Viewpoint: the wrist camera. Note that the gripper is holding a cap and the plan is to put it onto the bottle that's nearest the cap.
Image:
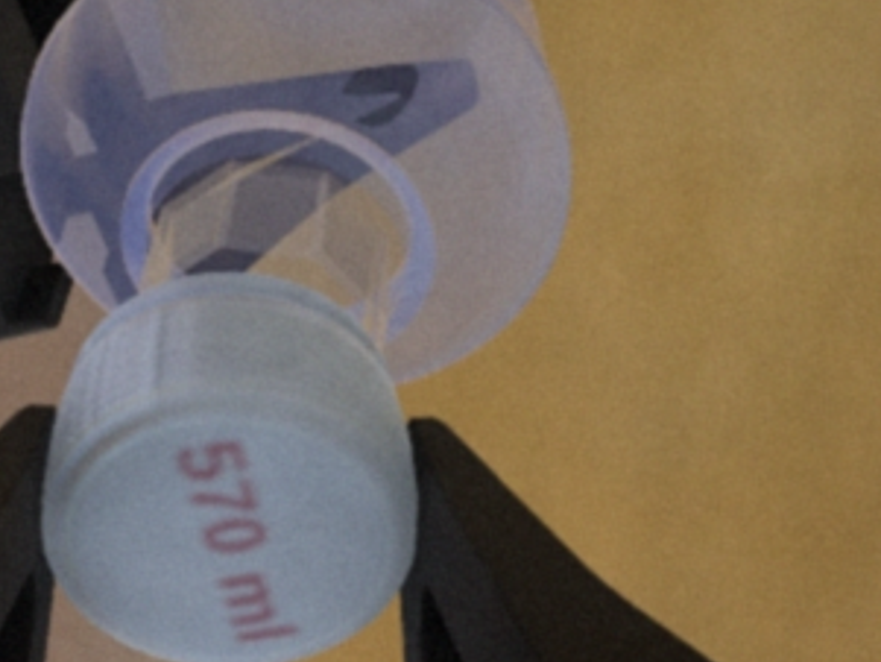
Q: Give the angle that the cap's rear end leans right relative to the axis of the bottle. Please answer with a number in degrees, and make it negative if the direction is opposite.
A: 6

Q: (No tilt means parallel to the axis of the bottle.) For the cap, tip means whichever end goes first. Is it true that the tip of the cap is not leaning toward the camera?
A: Yes

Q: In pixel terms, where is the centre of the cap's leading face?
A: (230, 404)

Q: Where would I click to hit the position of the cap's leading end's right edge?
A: (391, 422)

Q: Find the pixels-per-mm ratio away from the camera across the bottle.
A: 7.4

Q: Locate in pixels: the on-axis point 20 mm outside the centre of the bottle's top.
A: (235, 484)

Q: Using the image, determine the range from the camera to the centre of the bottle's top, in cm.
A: 13.1 cm

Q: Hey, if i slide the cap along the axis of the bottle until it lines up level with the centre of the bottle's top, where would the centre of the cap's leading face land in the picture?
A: (241, 342)

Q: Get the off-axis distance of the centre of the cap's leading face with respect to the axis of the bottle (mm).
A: 1.8
